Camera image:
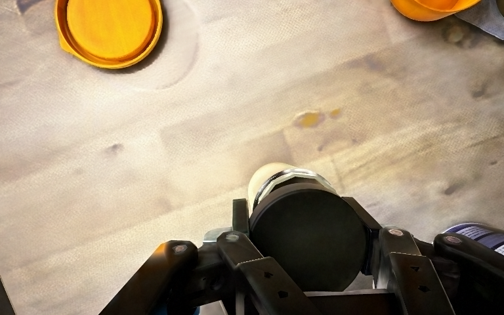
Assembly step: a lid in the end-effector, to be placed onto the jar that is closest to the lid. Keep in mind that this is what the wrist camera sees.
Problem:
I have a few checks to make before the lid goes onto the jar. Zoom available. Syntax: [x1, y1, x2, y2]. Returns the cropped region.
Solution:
[210, 130, 390, 310]
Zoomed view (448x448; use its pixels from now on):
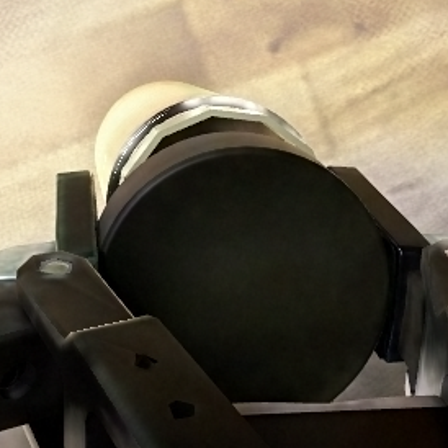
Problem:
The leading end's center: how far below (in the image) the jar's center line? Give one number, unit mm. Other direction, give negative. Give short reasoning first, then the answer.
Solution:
Leading end at (227, 267), jar at (225, 217)
Gap along the axis ≈ 18.3 mm
Pushed straight on, it lands at (210, 241)
Its miss has a component of 24.0 px toward the bottom of the picture
Scale that way ≈ 4.9 px/mm
Offset = 24.0 / 4.9 = 4.9 mm
Answer: 4.9
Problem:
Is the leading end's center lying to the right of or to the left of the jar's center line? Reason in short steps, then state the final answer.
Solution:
Leading end at (227, 267), jar at (225, 217)
Gap along the axis ≈ 18.3 mm
Pushed straight on, it lands at (210, 241)
Its miss has a component of 15.2 px to the left
Scale that way ≈ 4.91 px/mm
Offset = 15.2 / 4.91 = 3.1 mm
Answer: Left
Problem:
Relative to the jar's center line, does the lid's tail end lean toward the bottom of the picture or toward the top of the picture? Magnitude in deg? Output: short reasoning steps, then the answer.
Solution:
Leading end at (227, 267)
10 mm back along its center line: (239, 289)
If it were straight, that would be at (238, 284)
The difference has a component of 5.3 px toward the bottom of the picture
At about 5.91 px/mm, that's 5.3 / 5.91 = 0.9 mm
Its tail end leans asin(0.9 / 10) = 5° that way, so its leading end points toward the top of the picture
Answer: Down, 5°
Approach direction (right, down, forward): [-0.04, -0.04, 1.00]
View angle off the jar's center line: 17°
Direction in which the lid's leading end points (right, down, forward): [-0.05, -0.13, 0.99]
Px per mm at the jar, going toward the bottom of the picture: 4.9
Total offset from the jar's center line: 5.8 mm
